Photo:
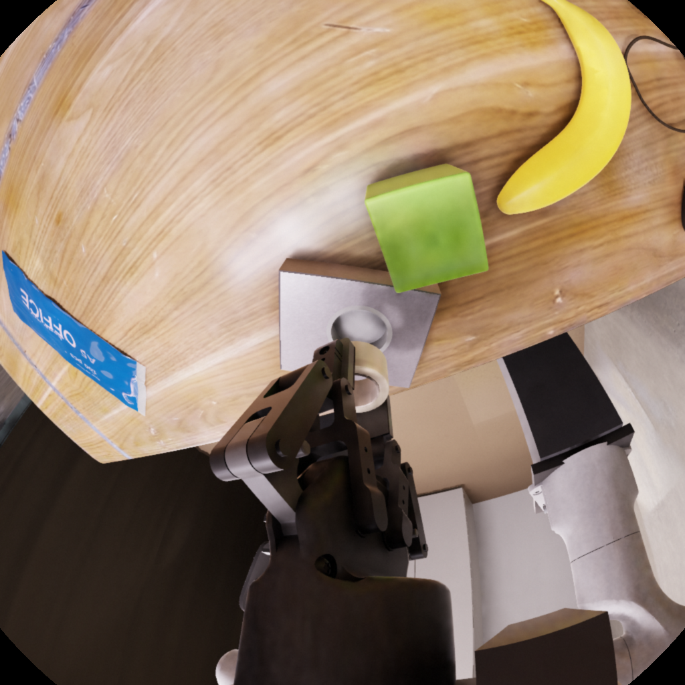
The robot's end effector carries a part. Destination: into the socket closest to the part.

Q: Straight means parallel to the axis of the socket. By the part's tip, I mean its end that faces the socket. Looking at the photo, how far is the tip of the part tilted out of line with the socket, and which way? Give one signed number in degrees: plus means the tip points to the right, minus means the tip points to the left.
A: -3°
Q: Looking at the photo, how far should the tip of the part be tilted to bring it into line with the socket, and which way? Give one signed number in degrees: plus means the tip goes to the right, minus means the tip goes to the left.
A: 3°
